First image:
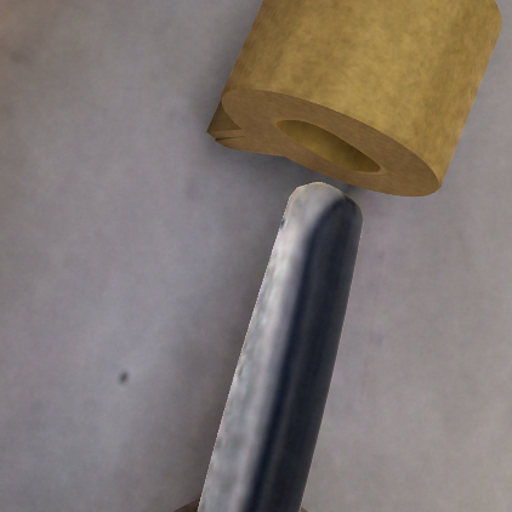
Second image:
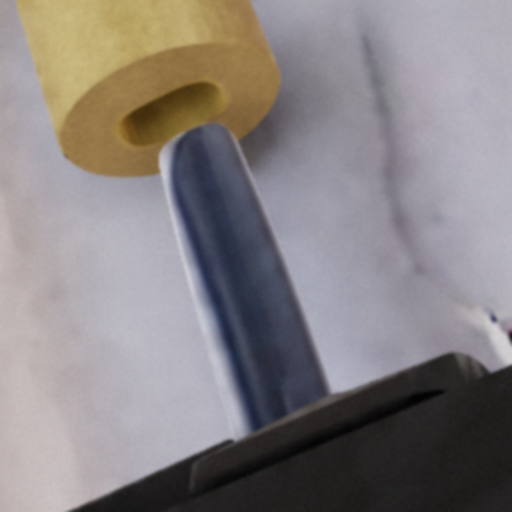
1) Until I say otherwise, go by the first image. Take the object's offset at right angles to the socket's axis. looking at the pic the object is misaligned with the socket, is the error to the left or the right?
to the right
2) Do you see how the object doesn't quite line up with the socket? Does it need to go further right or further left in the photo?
It needs to go further left.
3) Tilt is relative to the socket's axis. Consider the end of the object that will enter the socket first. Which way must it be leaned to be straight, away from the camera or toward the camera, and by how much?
Toward the camera, 8.8°
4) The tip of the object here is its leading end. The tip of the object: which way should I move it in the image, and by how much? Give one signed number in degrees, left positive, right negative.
-6.9°
